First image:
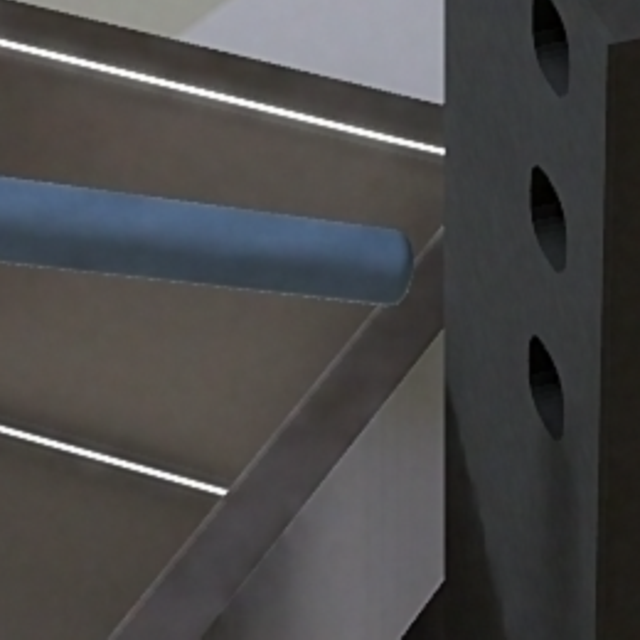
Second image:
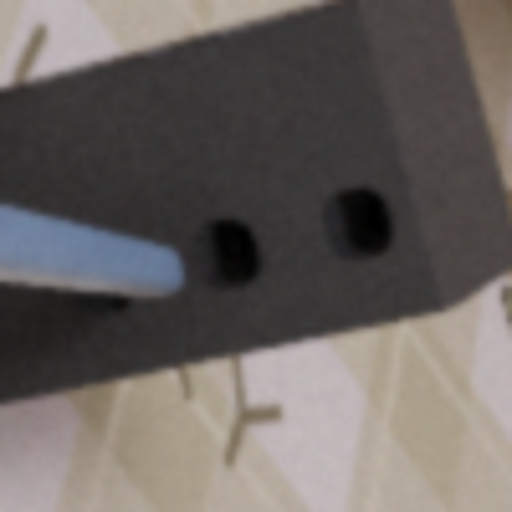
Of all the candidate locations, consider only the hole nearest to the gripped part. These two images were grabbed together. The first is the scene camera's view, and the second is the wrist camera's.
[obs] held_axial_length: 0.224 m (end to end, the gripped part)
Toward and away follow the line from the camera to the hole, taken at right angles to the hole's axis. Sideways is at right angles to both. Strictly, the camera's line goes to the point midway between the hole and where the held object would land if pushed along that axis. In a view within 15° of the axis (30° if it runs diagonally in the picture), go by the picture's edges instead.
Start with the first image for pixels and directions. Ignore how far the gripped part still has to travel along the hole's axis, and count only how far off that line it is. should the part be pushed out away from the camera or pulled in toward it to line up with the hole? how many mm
pulled in toward the camera, 2.0 mm
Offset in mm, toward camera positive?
-2.0 mm
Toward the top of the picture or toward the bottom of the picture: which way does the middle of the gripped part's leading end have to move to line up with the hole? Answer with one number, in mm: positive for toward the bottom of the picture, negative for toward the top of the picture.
-1.4
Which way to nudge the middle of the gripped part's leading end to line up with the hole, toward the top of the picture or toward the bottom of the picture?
Up
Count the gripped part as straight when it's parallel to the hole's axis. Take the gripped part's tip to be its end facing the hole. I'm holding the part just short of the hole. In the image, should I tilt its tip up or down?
Up
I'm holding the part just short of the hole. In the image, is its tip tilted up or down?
Down
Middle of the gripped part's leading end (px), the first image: (408, 269)
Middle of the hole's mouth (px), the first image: (548, 219)
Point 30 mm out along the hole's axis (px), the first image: (140, 306)
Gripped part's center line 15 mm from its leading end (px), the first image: (200, 244)
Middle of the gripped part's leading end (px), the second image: (161, 272)
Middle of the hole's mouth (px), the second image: (225, 254)
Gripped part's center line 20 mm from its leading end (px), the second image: (107, 262)
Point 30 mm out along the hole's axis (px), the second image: (93, 319)
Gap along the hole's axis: 10.1 mm
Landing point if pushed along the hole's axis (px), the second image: (203, 252)
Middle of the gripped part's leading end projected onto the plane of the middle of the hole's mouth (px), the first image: (544, 240)
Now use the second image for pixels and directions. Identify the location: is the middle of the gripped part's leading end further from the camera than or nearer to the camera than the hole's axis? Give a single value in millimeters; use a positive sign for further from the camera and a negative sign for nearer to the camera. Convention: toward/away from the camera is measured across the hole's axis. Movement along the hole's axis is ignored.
2.2
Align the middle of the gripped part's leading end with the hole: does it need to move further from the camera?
No
